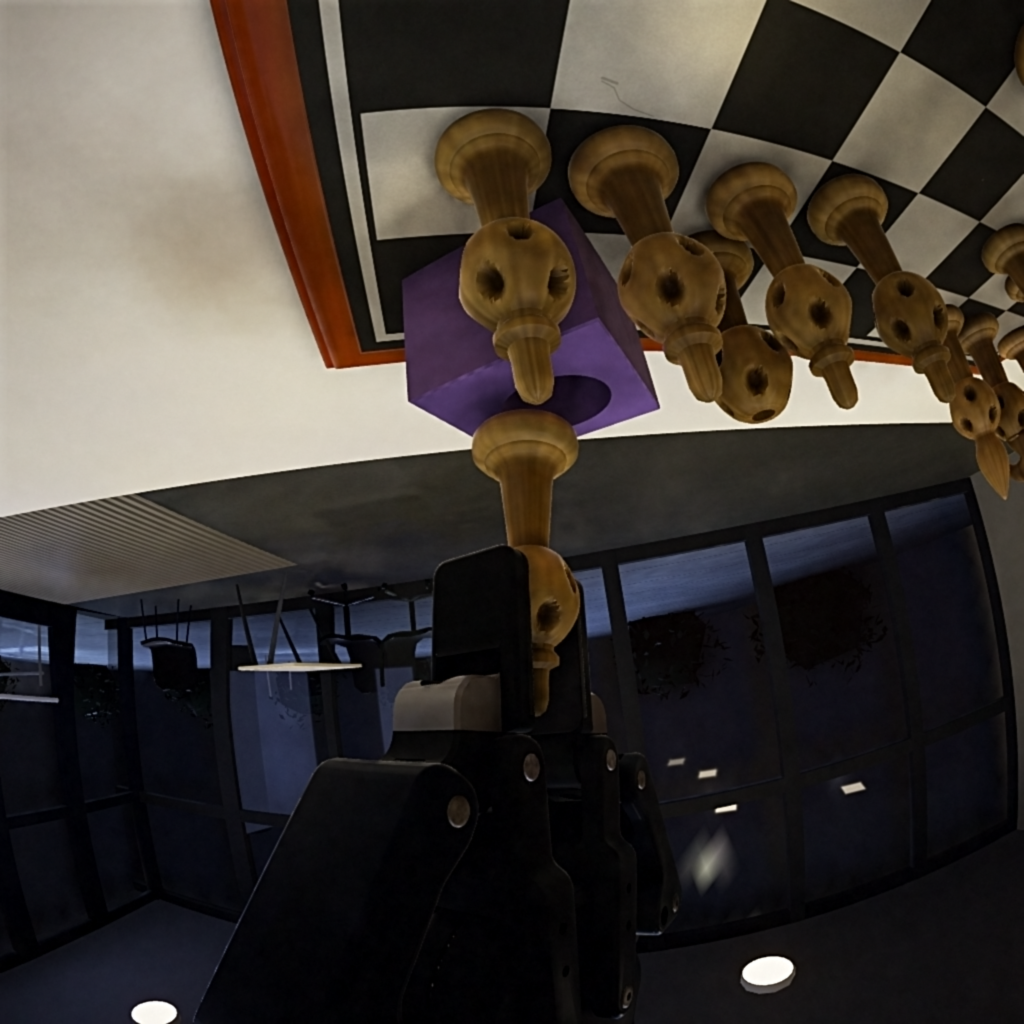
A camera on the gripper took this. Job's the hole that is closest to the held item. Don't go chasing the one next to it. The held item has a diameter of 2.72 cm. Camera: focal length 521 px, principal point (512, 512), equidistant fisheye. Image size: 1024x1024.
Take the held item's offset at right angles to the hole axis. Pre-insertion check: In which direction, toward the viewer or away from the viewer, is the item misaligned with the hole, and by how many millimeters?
Toward the viewer, 3 mm
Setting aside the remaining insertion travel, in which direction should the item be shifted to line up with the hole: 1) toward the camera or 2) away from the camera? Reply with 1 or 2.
2
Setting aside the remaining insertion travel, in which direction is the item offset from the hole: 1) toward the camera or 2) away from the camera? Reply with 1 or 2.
1
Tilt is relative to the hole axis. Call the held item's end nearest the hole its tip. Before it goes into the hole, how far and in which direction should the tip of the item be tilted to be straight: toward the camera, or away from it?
9° toward the camera
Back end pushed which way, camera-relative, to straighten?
Away from the camera.
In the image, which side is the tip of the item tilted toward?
Right
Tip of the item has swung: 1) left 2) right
2
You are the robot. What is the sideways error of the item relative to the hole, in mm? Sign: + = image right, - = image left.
-10 mm
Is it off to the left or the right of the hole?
left
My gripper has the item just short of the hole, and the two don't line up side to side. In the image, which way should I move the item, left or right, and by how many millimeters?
Right, 10 mm
